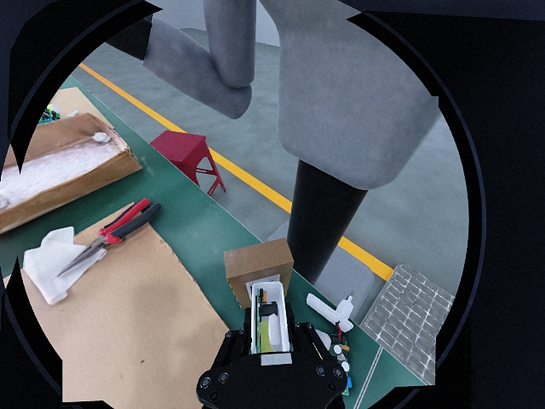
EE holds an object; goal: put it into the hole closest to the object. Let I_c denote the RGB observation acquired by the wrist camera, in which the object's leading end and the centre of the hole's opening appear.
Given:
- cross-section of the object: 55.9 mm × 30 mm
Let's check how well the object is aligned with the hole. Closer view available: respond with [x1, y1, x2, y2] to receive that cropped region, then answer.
[200, 260, 320, 380]
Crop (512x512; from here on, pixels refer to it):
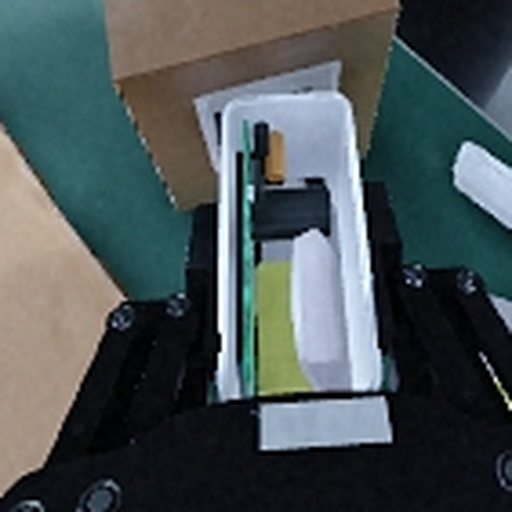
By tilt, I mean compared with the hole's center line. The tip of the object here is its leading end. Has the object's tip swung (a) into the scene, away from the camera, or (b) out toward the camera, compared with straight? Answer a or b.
a
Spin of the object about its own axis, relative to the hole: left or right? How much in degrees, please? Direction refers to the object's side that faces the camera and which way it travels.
Right, 2 degrees
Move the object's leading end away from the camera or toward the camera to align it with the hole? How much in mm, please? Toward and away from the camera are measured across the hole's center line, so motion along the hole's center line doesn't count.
Can't tell exactly from this view: somewhere between 3.0 mm toward and 10.0 mm away. I'd look again from closer, or from another side.
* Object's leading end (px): x=286, y=150
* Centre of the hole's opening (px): x=271, y=122
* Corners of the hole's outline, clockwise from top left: x=203, y=101, x=331, y=67, x=325, y=138, x=221, y=167
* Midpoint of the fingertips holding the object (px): x=290, y=224
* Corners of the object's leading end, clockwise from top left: x=227, y=96, x=343, y=89, x=336, y=195, x=238, y=202
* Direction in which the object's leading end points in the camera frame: [-0.07, -0.62, 0.78]
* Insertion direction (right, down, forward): [-0.26, -0.73, 0.63]
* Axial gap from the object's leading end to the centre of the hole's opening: 7.8 mm
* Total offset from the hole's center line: 2.1 mm
